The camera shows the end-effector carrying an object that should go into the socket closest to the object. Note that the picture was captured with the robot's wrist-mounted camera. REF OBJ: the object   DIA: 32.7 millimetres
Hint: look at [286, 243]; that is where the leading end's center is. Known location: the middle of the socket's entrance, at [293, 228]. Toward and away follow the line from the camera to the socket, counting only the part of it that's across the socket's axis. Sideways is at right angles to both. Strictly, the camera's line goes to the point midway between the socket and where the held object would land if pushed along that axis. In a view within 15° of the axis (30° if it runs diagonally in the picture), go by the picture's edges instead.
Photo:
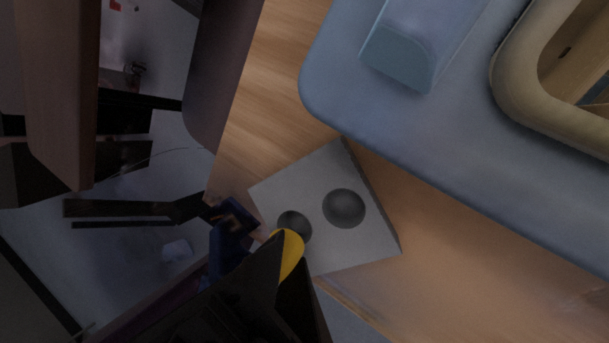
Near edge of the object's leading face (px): [295, 231]
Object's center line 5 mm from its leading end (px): [284, 247]
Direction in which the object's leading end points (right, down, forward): [0.21, -0.32, 0.93]
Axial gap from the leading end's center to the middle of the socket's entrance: 7 mm
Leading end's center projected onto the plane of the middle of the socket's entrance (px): [289, 239]
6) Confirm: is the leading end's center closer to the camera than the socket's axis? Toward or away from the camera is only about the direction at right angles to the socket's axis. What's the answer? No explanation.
No
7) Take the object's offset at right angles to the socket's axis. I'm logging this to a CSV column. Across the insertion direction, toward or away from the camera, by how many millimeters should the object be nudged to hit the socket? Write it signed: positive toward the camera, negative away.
12
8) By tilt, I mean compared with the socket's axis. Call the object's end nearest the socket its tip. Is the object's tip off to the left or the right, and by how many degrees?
The left, 10°
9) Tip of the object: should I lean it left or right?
Right.
